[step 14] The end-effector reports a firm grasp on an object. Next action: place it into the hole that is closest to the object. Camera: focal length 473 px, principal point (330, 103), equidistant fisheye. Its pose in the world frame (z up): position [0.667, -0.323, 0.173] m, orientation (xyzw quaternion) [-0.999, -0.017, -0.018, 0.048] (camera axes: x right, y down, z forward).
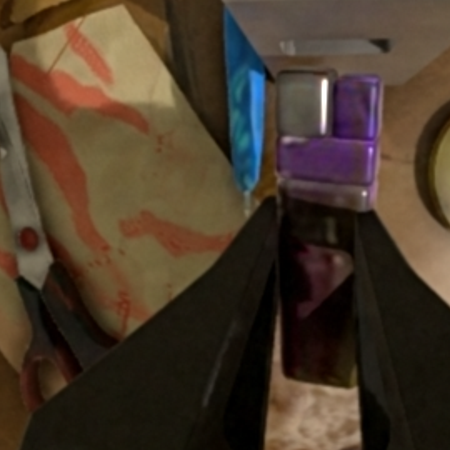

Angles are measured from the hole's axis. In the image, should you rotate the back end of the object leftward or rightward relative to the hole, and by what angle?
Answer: Rightward, 3°

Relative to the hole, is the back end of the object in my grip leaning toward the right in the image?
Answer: No

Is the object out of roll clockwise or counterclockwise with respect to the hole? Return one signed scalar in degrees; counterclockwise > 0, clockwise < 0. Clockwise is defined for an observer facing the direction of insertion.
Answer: +12

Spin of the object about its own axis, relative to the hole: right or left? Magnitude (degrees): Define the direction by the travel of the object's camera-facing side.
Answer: Left, 12°

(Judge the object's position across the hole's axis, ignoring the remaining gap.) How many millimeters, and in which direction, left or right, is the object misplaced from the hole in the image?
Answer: 2.0 mm, left

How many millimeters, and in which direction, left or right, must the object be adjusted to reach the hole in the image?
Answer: 2.0 mm, right

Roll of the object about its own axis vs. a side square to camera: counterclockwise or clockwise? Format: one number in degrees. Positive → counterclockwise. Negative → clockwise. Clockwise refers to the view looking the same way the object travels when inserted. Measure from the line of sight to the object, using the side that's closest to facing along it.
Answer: +11

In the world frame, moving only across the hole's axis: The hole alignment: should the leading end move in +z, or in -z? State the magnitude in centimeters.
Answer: -z, 0.54 cm

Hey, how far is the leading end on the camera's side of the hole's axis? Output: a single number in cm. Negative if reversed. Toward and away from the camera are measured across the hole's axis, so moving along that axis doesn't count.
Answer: +0.55

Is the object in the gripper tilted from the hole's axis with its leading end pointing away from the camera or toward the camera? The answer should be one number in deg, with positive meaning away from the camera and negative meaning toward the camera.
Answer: -15

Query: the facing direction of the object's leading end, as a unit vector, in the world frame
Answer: [-0.01, 0.96, 0.27]

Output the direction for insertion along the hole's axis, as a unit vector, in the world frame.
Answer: [-0.06, 1.00, 0.00]

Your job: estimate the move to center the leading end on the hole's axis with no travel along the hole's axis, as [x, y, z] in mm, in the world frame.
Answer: [2.3, 0.1, -5.4]

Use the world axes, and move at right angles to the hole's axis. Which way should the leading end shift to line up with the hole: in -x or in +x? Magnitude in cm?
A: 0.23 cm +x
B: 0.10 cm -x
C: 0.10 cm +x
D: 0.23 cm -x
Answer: A

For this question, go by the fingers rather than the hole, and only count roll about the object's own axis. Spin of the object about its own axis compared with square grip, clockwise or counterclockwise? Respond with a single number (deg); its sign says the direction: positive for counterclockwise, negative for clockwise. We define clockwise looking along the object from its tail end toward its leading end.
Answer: +11
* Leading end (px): (329, 69)
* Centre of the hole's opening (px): (338, 47)
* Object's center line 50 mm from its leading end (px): (323, 278)
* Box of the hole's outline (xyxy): [278, 38, 399, 55]
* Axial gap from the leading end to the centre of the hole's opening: 0.58 cm
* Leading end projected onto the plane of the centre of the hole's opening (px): (328, 42)
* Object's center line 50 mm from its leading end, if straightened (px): (335, 301)
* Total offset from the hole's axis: 0.58 cm
